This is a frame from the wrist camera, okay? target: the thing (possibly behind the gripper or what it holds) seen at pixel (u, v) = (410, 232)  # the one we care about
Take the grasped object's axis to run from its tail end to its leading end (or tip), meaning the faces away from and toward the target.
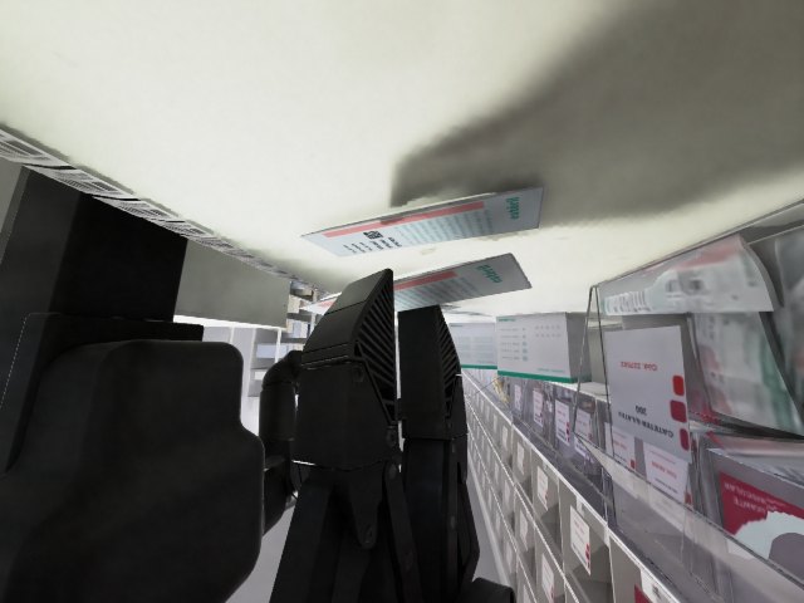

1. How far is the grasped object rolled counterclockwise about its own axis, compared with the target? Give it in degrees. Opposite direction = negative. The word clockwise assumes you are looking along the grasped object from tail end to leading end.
+11

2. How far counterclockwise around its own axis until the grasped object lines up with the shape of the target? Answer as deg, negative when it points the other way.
-11

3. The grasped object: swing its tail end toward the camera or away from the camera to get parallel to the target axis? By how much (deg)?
9 degrees away
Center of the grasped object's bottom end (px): (397, 285)
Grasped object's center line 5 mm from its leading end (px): (396, 294)
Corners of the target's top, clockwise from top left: (297, 236), (546, 184), (539, 228), (339, 257)
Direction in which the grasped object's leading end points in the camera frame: [0.03, -0.95, 0.32]
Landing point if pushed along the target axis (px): (399, 236)
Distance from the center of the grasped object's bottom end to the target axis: 7.9 mm
